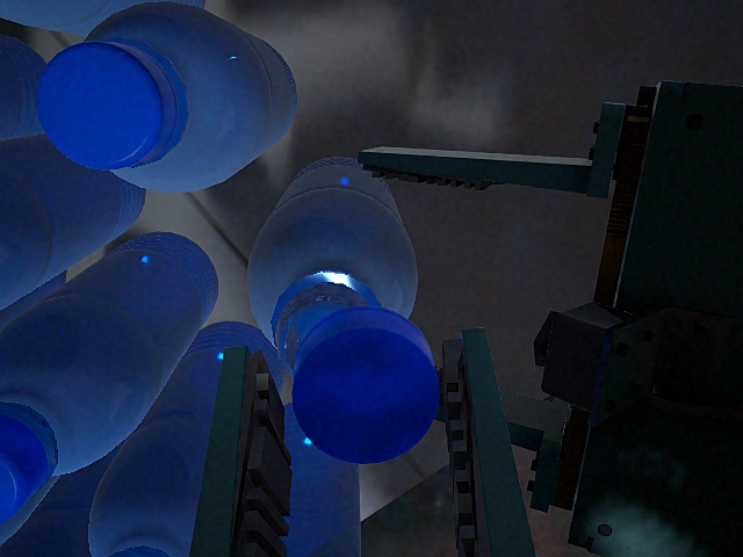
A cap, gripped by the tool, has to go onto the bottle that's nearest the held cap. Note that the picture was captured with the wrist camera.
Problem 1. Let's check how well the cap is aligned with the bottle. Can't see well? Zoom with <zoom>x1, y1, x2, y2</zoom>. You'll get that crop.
<zoom>220, 180, 540, 500</zoom>
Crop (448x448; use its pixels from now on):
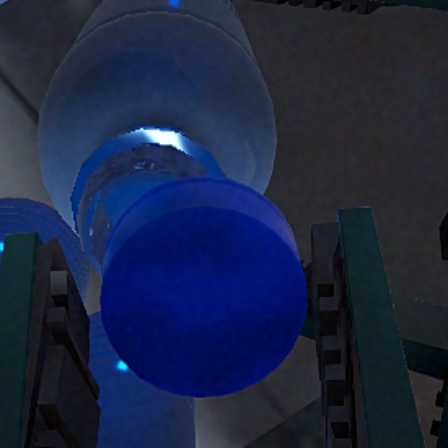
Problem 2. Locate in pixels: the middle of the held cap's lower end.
(201, 268)
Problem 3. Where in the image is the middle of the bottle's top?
(149, 235)
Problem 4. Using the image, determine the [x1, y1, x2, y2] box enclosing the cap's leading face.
[103, 176, 298, 355]
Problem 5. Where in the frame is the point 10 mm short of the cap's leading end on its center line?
(203, 298)
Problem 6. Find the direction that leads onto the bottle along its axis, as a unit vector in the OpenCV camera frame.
[-0.03, -0.27, 0.96]
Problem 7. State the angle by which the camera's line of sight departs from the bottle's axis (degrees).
22°
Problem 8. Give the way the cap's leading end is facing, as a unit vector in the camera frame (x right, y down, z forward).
[-0.04, -0.28, 0.96]
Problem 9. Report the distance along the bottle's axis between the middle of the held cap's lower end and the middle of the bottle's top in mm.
28.5 mm
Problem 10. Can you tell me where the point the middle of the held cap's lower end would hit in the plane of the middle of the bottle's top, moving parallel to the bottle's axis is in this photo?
(198, 203)
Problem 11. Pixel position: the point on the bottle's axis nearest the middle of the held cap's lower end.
(142, 306)
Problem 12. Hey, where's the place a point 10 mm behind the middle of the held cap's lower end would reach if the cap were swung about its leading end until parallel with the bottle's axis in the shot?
(202, 298)
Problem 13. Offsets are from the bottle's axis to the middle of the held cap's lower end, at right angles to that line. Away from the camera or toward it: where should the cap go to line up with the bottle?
Away from it
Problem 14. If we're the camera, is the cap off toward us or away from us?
toward us
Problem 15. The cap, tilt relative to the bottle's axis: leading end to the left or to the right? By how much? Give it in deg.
Left, 1°
